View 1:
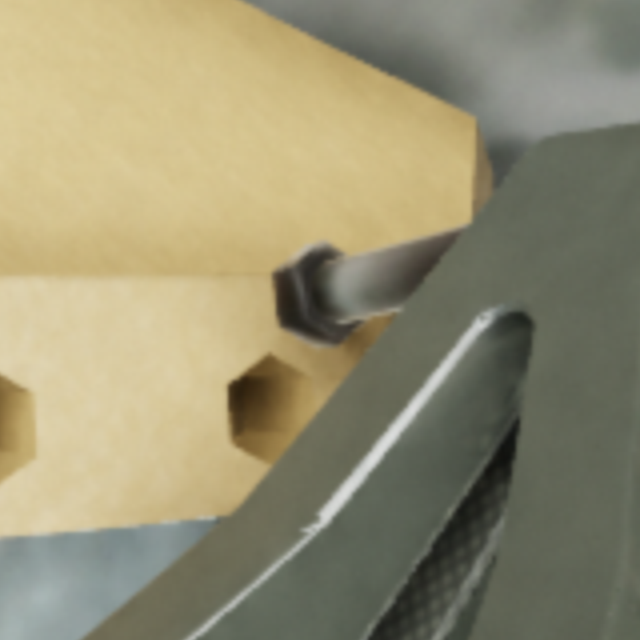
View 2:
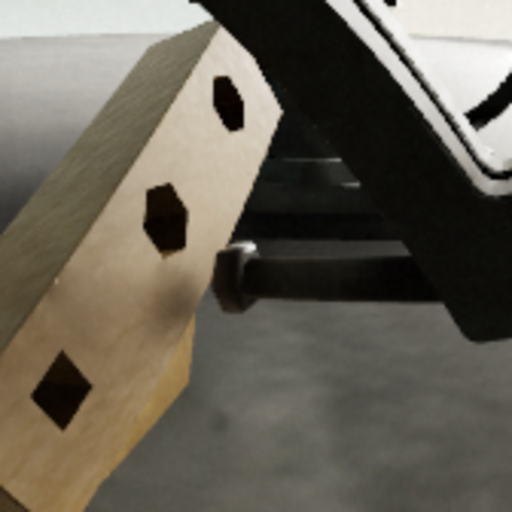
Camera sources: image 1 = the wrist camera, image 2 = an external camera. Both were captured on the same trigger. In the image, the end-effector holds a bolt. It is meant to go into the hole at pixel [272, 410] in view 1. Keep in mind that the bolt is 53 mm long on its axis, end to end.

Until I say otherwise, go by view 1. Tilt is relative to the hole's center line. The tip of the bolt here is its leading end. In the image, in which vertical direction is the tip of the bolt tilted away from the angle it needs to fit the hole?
Down

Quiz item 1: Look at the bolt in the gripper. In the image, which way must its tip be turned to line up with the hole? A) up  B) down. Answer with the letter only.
A

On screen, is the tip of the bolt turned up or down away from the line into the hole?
down

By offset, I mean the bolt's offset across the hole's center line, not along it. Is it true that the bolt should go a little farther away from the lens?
No

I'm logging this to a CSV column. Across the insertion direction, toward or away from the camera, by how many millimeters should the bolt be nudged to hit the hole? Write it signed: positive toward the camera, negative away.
1

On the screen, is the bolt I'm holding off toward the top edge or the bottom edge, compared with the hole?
top
